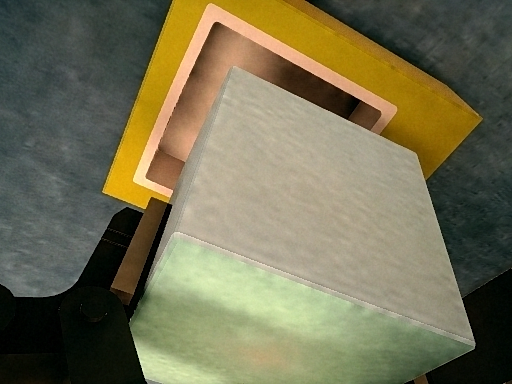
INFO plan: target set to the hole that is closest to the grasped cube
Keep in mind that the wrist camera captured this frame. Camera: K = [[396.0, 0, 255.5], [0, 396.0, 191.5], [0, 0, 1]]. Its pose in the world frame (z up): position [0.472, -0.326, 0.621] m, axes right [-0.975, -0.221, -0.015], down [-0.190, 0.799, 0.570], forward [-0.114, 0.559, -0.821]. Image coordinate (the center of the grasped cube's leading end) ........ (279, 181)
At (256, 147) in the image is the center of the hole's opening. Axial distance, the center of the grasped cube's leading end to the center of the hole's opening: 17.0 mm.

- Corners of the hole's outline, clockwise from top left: (212, 18), (383, 112), (287, 238), (143, 178)
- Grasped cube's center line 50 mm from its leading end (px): (269, 292)
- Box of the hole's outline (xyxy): [143, 18, 383, 238]
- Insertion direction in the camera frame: [0.02, -0.57, 0.82]
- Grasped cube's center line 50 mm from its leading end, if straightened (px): (285, 278)
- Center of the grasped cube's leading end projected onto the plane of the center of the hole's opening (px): (278, 159)

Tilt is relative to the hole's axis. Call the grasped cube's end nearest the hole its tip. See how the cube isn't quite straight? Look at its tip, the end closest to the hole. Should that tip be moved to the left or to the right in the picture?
Left

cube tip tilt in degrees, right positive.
5

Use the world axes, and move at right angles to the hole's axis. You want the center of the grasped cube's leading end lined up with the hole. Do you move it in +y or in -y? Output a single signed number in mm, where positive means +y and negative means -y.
-3.4

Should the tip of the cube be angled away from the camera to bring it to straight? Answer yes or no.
yes

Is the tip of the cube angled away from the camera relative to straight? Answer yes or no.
no

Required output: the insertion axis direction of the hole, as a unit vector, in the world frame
[0.00, 0.00, -1.00]

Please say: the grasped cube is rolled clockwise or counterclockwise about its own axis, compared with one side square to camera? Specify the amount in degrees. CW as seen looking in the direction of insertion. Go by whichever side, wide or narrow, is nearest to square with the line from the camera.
Clockwise, 23 deg

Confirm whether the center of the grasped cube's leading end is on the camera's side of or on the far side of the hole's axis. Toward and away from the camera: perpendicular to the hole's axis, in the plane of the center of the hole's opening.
Far side

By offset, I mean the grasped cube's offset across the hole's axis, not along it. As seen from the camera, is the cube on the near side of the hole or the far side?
far

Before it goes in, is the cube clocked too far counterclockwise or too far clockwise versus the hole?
counterclockwise

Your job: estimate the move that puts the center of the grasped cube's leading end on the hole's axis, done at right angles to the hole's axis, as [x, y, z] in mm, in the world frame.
[10.0, -3.4, 0.0]

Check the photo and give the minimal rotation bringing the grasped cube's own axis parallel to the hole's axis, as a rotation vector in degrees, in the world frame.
[9, -3, 0]
